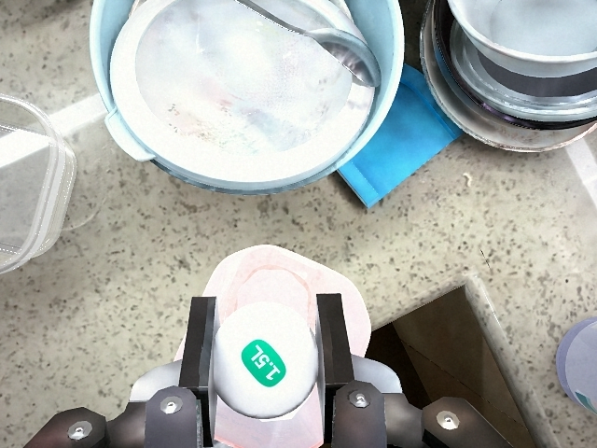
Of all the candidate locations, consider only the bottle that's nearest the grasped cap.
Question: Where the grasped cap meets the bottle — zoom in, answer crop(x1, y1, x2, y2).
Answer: crop(70, 198, 320, 448)
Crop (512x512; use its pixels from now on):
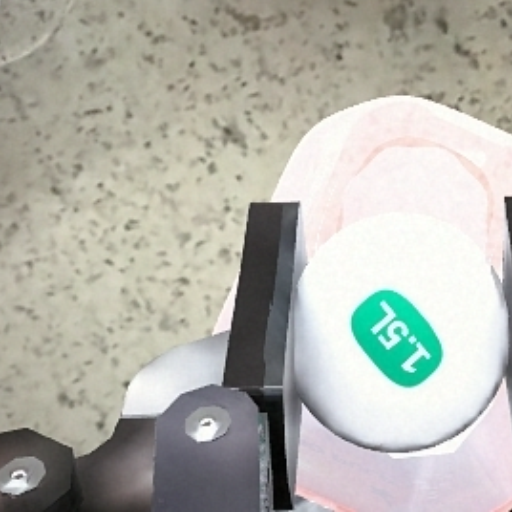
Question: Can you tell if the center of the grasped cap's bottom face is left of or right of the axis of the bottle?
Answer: Left
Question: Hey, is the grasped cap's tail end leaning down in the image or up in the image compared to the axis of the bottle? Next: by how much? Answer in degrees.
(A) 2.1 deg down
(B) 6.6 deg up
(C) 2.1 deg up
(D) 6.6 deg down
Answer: C
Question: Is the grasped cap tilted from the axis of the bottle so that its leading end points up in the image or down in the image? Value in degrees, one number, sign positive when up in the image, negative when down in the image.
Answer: -2.1
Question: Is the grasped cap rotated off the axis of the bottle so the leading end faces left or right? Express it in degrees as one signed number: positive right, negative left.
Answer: 0.4
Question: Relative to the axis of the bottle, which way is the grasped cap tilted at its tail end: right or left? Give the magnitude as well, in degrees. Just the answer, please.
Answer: 0.4 deg left
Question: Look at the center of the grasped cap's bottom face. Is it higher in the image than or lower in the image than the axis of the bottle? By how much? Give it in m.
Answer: 0.014 m higher
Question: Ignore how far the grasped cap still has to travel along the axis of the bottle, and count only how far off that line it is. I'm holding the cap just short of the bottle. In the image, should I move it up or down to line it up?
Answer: down
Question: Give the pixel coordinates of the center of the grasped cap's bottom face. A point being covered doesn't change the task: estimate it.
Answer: (400, 319)
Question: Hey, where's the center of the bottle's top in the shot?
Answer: (417, 382)
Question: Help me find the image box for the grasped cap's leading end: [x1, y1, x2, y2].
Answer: [293, 213, 507, 426]
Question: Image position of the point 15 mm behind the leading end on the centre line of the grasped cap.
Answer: (398, 334)
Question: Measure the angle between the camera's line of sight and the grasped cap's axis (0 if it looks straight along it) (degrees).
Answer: 7.6
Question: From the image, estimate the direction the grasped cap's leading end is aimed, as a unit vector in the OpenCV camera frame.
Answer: [-0.04, 0.08, 1.00]
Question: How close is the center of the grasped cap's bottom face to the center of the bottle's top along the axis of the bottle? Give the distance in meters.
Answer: Can't tell exactly when looking along the axis: probably 0.008 to 0.030 m. A side view would settle it.
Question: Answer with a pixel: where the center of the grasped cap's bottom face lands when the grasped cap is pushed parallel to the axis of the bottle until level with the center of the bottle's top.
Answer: (402, 296)
